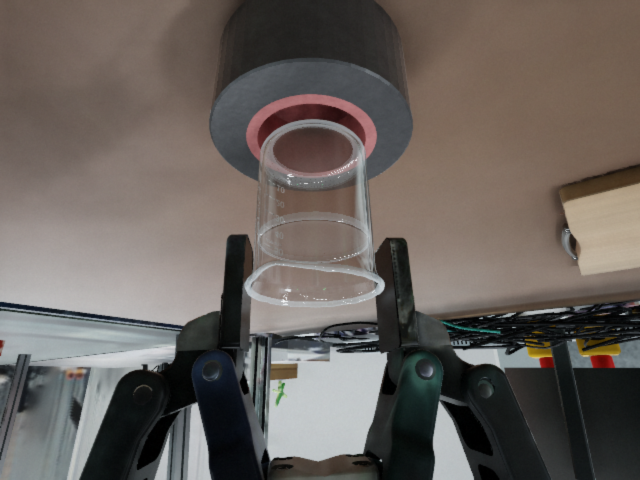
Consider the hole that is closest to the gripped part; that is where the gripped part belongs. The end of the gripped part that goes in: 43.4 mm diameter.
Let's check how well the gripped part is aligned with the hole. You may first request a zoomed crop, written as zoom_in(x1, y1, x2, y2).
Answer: zoom_in(170, 60, 460, 350)
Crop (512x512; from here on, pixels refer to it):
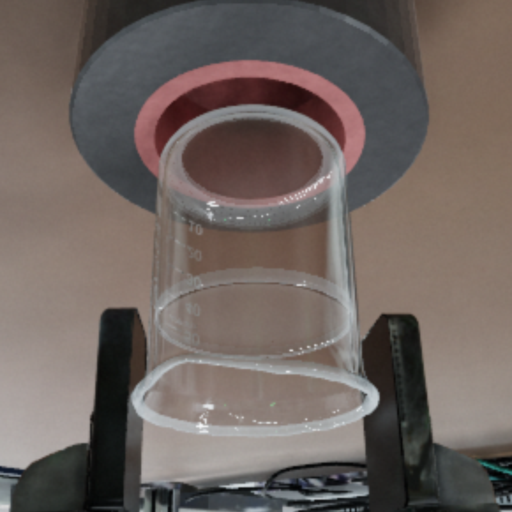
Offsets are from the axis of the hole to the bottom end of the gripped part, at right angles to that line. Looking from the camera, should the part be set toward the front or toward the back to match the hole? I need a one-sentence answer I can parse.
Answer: It should be set toward the front.
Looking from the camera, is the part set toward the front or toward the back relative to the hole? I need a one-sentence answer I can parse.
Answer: It is set toward the back.
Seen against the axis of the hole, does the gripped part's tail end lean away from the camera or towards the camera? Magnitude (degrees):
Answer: 1° towards
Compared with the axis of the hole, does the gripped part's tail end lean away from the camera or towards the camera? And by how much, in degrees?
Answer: 1° towards
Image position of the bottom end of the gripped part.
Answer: x=252, y=160
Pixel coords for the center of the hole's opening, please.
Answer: x=250, y=146
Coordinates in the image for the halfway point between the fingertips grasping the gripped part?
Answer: x=251, y=314
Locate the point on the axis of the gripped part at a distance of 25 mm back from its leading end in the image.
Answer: x=253, y=252
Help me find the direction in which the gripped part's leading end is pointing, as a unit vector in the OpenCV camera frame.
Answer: [-0.02, -0.92, 0.40]
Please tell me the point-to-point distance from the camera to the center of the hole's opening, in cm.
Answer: 15.2 cm
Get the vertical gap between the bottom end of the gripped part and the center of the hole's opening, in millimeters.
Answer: 2.3
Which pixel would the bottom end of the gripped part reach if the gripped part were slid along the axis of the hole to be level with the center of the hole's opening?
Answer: x=252, y=151
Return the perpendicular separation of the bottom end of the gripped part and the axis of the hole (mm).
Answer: 2.1
